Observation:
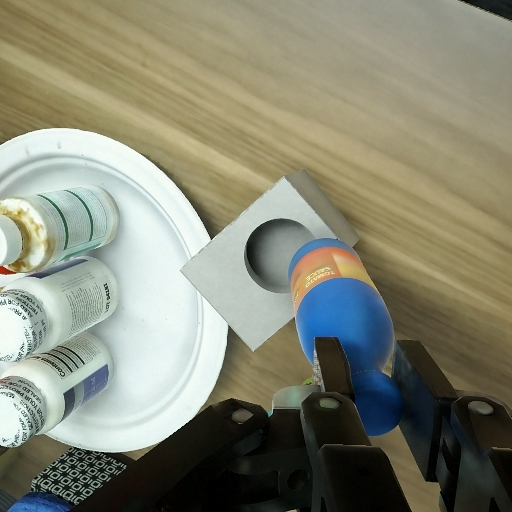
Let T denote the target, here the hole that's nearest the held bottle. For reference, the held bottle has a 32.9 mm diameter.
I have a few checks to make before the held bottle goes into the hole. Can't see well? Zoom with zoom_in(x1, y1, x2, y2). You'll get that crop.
zoom_in(170, 130, 480, 440)
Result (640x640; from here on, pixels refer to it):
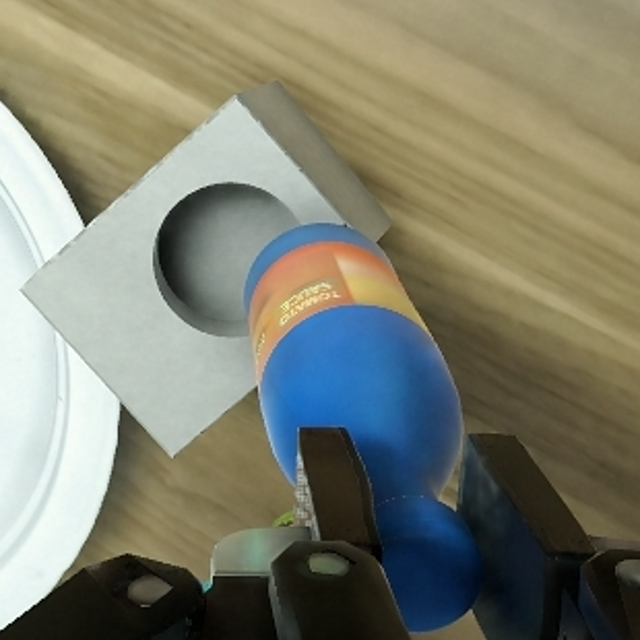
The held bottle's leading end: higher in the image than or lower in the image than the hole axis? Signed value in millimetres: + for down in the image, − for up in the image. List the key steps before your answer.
Leading end at [320, 294], hole at [230, 260]
Gap along the axis ≈ 4.9 mm
Pushed straight in, it lands at [318, 291]
Its miss has a component of 29.8 px down in the image
Scale that way ≈ 4.56 px/mm
Offset = 29.8 / 4.56 = 6.5 mm
Final answer: 6.5
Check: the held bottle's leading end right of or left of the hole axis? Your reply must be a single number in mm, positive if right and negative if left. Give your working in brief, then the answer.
Leading end at [320, 294], hole at [230, 260]
Gap along the axis ≈ 4.9 mm
Pushed straight in, it lands at [318, 291]
Its miss has a component of 87.9 px right
Scale that way ≈ 4.63 px/mm
Offset = 87.9 / 4.63 = 19.0 mm
Final answer: 19.0
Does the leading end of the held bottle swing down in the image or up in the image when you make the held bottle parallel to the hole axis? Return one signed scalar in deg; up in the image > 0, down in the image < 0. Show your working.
Leading end at [320, 294]
50 mm back along its center line: [354, 391]
If it were straight, that would be at [343, 344]
The difference has a component of 47.8 px down in the image
At about 5.66 px/mm, that's 47.8 / 5.66 = 8.4 mm
Its tail end leans asin(8.4 / 50) = 10° that way, so its leading end points up in the image
Final answer: -10
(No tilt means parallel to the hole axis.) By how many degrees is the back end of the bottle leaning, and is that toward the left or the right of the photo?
2°, toward the right.
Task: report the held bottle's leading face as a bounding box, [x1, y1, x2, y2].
[243, 220, 396, 366]
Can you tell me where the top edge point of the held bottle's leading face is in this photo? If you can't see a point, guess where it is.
[323, 220]
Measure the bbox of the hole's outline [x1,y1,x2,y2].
[152, 182, 309, 337]
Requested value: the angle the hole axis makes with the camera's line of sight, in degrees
8
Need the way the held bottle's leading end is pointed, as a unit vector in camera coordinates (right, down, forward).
[-0.01, -0.31, 0.95]
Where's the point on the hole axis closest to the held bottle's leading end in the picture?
[231, 264]
